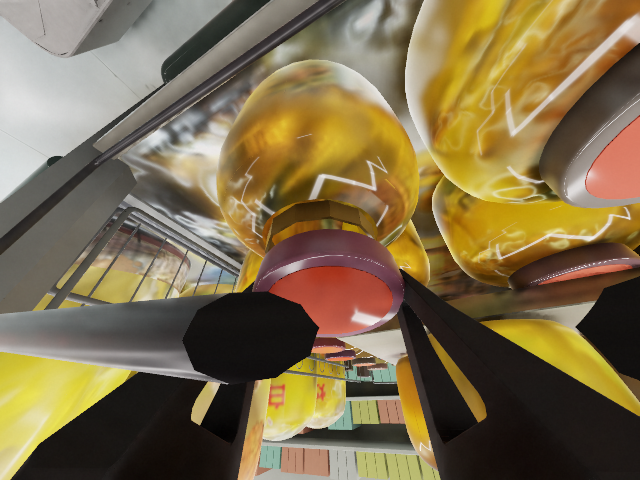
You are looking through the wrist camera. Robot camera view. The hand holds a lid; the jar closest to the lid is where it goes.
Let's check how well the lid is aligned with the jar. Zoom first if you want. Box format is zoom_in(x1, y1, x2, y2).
zoom_in(160, 160, 390, 390)
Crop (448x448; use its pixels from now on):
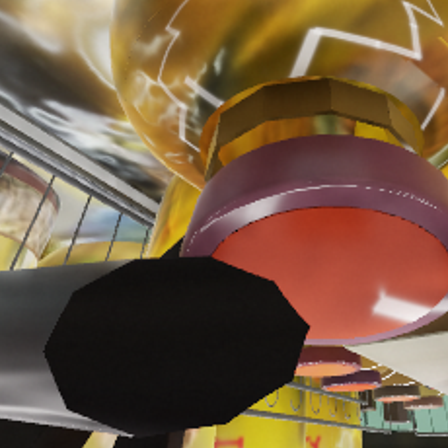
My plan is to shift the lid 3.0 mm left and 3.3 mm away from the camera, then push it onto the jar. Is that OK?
No. That move goes the wrong way. Swing the lid's rear end 11° away from the camera, pivoting on its leading end. Move the lid 3.0 mm left and 3.3 mm toward the camera. Then push it straight on.
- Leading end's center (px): (327, 237)
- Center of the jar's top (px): (314, 184)
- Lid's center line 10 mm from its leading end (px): (328, 268)
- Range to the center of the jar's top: 11.4 cm
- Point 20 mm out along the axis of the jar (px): (316, 248)
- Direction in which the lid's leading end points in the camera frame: [0.00, -0.66, 0.75]
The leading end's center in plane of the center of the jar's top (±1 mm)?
No
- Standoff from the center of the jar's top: 15.2 mm
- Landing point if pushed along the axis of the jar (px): (324, 190)
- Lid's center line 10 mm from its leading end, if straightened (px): (329, 272)
